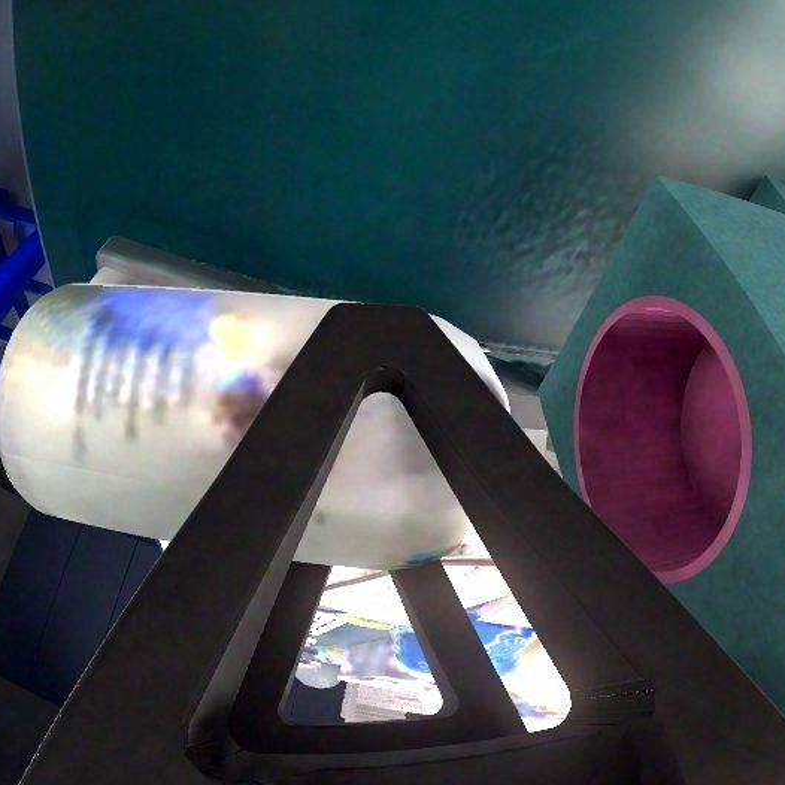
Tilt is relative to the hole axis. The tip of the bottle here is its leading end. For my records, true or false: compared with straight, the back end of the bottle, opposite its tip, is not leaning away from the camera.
False
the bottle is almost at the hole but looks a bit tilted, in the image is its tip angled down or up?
its tip is angled down.
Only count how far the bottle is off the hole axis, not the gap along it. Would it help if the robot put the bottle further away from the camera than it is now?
No
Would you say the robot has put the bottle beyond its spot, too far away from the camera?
Yes
